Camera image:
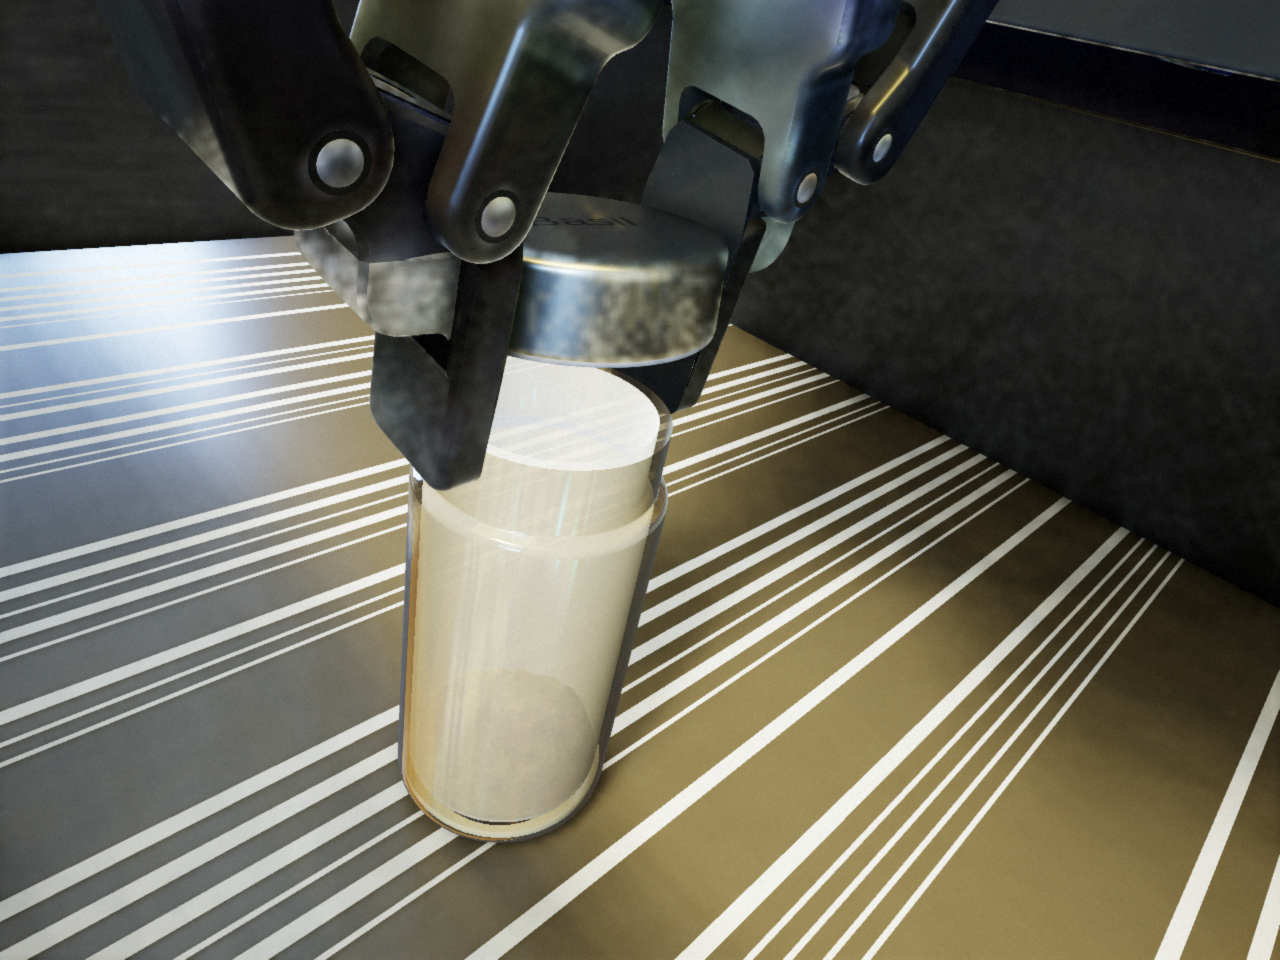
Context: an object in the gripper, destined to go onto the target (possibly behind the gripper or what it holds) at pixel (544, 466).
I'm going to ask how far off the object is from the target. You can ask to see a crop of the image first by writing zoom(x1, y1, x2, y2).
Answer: zoom(260, 210, 790, 740)
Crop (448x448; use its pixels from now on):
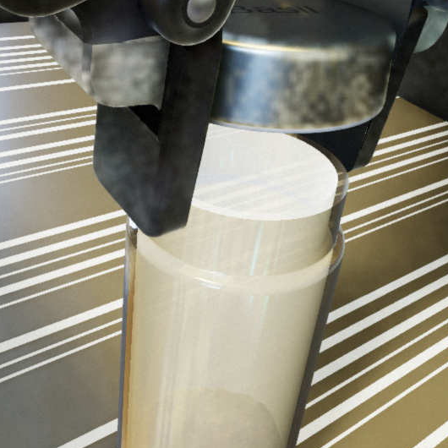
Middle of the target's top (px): [240, 216]
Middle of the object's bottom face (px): [264, 87]
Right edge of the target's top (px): [344, 232]
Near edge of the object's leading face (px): [257, 132]
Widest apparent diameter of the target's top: 215 px
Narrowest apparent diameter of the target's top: 113 px
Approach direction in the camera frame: [-0.18, 0.83, 0.53]
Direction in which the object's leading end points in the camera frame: [-0.12, 0.86, 0.49]
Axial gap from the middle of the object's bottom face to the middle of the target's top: 27 mm
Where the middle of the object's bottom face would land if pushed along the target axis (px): [245, 211]
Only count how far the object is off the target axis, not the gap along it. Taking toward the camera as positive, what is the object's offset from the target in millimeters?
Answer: -2 mm
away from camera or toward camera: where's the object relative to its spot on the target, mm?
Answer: away from camera, 2 mm
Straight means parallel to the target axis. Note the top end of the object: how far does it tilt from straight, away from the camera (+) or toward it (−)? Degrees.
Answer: 3°
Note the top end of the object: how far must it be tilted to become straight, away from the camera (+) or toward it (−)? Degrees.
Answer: -3°
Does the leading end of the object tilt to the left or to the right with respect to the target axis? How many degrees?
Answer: Right, 4°
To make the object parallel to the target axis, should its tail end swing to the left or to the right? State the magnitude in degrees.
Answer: Right, 4°
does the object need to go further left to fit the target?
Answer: yes
